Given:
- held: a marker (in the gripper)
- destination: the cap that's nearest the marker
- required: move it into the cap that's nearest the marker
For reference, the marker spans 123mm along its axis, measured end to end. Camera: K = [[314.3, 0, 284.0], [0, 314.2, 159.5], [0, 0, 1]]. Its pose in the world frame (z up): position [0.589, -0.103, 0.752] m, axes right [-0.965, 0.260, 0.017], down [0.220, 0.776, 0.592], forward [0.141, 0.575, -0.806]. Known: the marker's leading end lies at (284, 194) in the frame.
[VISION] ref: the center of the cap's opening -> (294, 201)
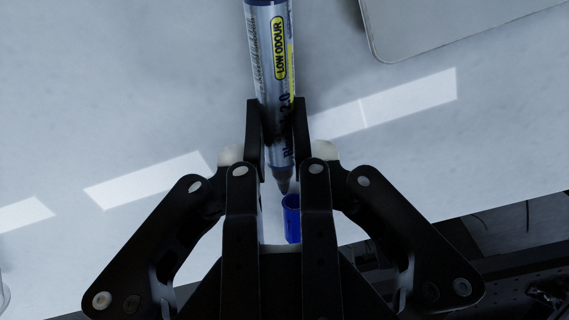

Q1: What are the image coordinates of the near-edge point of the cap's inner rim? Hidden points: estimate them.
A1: (295, 209)

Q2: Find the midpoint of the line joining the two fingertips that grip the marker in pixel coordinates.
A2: (277, 110)

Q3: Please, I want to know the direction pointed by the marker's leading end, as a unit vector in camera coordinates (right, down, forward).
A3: [0.06, 0.72, 0.69]

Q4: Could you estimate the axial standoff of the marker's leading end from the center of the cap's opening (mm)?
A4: 9 mm

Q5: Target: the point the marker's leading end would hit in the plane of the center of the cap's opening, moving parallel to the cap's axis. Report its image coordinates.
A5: (285, 205)

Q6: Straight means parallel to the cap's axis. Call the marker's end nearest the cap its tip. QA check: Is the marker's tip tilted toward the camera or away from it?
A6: The tip is tilted 7.7° away from the camera.

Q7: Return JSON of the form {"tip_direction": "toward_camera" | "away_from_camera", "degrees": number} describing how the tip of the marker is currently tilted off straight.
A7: {"tip_direction": "away_from_camera", "degrees": 7.7}

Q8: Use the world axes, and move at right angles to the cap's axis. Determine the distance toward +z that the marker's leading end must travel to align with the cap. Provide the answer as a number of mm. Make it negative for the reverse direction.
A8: -3

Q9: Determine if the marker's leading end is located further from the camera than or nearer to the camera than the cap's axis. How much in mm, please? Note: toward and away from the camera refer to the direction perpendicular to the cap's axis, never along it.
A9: Nearer, 3 mm

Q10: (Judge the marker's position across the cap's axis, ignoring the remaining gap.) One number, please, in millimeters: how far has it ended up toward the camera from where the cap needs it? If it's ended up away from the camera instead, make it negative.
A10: +3 mm

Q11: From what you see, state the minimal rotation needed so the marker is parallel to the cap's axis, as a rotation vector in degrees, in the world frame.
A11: [7, -2, -1]

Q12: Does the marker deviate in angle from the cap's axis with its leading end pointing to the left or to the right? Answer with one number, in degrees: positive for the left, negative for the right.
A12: -1.0

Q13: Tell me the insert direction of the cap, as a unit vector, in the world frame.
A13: [0.22, 0.98, 0.00]

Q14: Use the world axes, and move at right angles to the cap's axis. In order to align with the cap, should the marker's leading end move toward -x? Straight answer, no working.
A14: Yes

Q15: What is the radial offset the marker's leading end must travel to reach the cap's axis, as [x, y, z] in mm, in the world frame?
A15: [-6.2, 1.4, -3.0]
